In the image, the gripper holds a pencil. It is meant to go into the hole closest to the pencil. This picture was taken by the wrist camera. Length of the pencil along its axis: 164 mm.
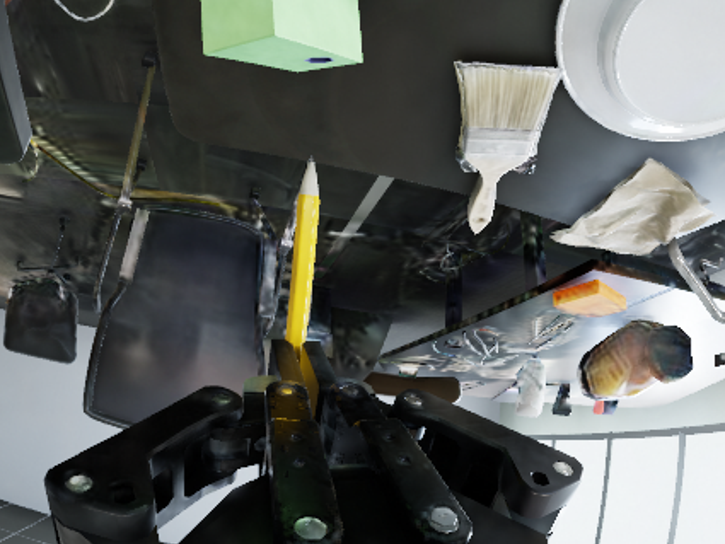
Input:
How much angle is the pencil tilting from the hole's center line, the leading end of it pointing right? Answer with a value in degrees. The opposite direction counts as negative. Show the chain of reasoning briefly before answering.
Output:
Leading end at (311, 154)
50 mm back along its center line: (299, 296)
If it were straight, that would be at (313, 297)
The difference has a component of 13.8 px left
At about 2.79 px/mm, that's 13.8 / 2.79 = 4.9 mm
Its back end leans asin(4.9 / 50) = 6° that way, so its leading end points right
Answer: +6

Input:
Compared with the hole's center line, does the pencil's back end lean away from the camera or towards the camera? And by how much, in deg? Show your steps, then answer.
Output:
If it were straight, the pencil would be seen about 90° from end-on
It's seen about 90° from end-on
Its back end leans 90 - 90 = 0°
Answer: 0°

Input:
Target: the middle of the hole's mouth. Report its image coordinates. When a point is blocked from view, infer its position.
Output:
(319, 60)

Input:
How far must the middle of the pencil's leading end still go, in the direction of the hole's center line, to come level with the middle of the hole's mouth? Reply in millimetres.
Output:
33.5 mm

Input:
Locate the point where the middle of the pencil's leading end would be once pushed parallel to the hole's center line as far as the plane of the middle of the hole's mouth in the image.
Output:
(307, 58)

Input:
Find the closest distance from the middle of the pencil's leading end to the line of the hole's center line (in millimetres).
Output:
5.7 mm
